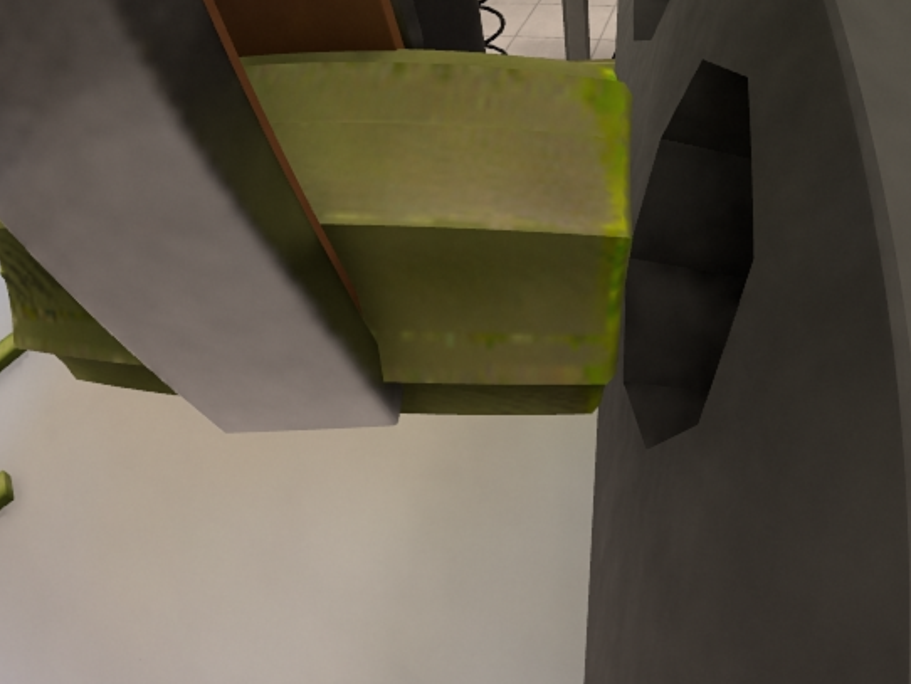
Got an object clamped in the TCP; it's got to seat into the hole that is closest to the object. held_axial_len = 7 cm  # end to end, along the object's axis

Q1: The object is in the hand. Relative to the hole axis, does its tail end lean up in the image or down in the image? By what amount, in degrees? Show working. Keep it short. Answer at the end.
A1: Leading end at (609, 237)
30 mm back along its center line: (348, 226)
If it were straight, that would be at (345, 199)
The difference has a component of 26.9 px down in the image
At about 8.88 px/mm, that's 26.9 / 8.88 = 3.0 mm
Its tail end leans asin(3.0 / 30) = 6° that way, so its leading end points up in the image
Final answer: down, 6°
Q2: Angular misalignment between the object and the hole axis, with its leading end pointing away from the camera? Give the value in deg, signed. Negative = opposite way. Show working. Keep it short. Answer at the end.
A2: If it were straight, the object would be seen about 79° from end-on
It's seen about 84° from end-on
Its tail end leans 84 - 79 = 5° farther from the camera, so its leading end points closer to the camera
Final answer: -5
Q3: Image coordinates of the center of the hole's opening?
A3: (674, 249)
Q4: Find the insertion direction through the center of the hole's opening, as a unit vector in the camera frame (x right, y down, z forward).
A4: [0.97, 0.13, 0.20]
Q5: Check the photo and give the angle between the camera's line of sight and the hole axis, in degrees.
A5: 73°
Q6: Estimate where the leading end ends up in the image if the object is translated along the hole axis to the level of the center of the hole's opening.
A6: (674, 249)
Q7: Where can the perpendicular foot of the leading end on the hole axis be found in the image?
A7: (609, 238)
